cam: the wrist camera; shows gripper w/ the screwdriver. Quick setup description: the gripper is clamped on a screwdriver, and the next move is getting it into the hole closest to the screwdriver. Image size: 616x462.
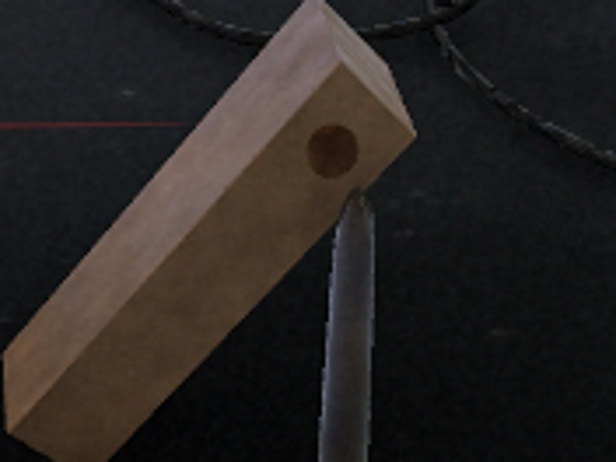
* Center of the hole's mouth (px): [332, 151]
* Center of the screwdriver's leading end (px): [357, 188]
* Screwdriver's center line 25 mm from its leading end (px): [352, 277]
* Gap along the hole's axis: 5.4 mm
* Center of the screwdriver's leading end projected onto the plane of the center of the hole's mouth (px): [351, 171]
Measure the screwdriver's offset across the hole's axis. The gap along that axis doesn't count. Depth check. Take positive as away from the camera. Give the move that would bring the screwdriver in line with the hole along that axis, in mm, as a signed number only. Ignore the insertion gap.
-4.1
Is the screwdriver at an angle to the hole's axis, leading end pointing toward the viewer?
No
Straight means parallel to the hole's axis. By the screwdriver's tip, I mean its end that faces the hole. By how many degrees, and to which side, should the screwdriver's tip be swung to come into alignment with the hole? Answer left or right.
11 degrees, left
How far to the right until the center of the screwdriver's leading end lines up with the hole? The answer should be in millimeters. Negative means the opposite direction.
-1.7
